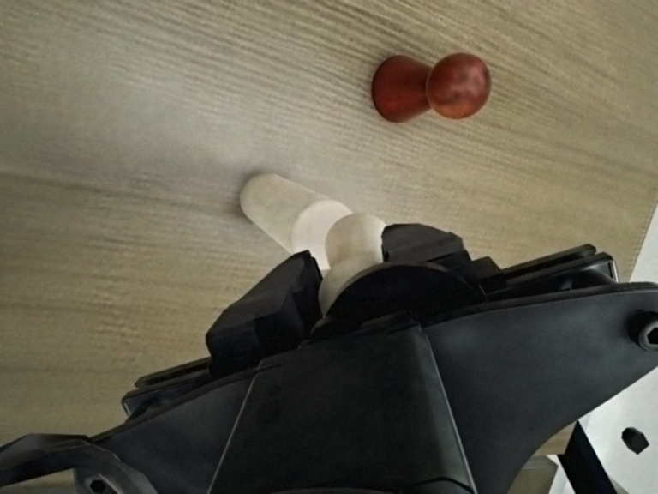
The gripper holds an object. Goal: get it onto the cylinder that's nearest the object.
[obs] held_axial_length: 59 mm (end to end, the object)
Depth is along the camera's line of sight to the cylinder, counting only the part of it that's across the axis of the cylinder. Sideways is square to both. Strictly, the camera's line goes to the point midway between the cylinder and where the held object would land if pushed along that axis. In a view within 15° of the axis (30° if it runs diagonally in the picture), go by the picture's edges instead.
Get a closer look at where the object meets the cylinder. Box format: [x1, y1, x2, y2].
[230, 140, 450, 360]
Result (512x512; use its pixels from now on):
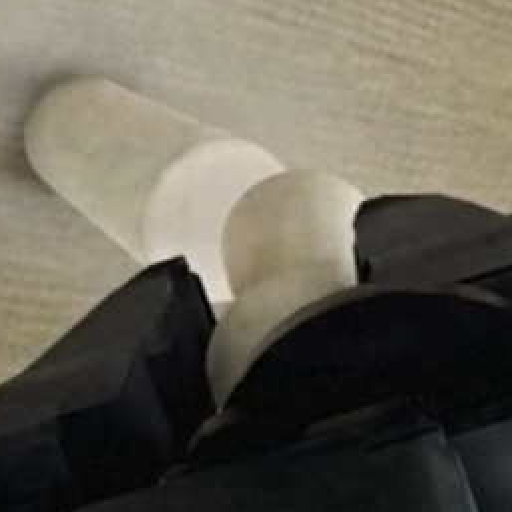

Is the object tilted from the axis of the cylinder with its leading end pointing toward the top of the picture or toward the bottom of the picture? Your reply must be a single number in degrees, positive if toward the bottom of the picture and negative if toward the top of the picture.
-14

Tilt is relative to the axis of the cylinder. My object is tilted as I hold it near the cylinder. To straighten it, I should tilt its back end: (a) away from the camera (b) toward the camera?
a

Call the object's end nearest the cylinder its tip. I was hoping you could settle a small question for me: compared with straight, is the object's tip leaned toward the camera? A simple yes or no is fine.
No

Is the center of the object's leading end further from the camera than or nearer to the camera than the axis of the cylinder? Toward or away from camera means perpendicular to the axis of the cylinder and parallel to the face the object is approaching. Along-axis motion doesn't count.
Nearer

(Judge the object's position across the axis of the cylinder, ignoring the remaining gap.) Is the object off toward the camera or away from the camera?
toward the camera

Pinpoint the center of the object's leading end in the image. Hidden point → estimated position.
[301, 247]

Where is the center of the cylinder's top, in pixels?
[225, 224]

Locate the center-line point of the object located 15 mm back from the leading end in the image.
[301, 276]

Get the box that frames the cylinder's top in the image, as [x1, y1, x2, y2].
[146, 141, 300, 304]

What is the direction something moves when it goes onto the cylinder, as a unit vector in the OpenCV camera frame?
[-0.39, -0.26, 0.88]

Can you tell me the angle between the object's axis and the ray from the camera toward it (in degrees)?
16

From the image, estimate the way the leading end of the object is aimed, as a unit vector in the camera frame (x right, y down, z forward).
[0.06, -0.27, 0.96]

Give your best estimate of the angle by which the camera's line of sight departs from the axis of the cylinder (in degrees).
27

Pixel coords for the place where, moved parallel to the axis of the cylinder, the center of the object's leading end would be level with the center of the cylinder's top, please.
[227, 204]
